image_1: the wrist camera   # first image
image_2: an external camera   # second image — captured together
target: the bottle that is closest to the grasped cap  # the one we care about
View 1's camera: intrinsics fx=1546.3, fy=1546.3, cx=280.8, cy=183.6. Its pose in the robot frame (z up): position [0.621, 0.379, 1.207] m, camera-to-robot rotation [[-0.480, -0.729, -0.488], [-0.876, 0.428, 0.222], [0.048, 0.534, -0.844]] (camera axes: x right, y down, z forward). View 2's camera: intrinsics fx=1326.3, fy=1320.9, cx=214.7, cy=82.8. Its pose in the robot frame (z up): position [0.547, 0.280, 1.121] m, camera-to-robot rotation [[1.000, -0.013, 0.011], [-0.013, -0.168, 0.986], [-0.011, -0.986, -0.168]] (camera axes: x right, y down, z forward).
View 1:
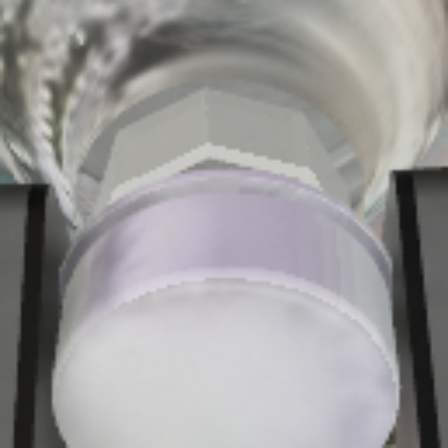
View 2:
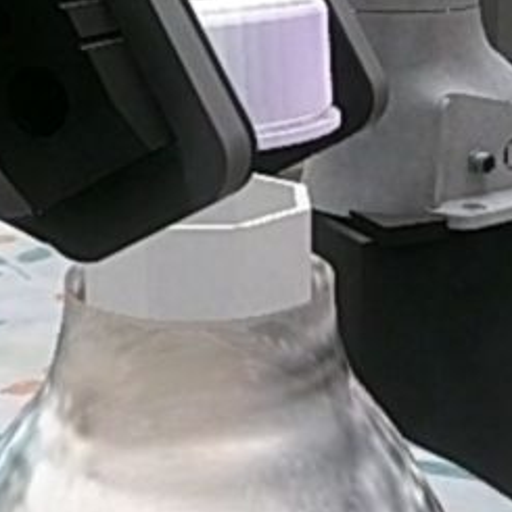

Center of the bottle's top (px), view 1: [222, 259]
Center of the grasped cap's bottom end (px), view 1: [227, 303]
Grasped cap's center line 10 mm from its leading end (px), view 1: [227, 379]
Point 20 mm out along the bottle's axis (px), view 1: [225, 394]
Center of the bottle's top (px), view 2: [197, 196]
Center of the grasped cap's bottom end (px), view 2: [194, 133]
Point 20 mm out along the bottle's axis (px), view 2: [195, 14]
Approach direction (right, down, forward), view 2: [0.01, 0.99, 0.17]
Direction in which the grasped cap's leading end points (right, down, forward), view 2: [0.08, 0.99, 0.11]
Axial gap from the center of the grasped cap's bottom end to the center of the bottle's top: 7.1 mm
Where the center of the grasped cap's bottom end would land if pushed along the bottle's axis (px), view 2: [195, 197]
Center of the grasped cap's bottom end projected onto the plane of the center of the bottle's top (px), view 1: [226, 259]
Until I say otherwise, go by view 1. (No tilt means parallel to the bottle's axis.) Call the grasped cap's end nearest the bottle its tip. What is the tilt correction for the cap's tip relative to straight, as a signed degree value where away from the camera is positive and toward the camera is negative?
+5°
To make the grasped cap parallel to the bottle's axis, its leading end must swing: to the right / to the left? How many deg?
1° left
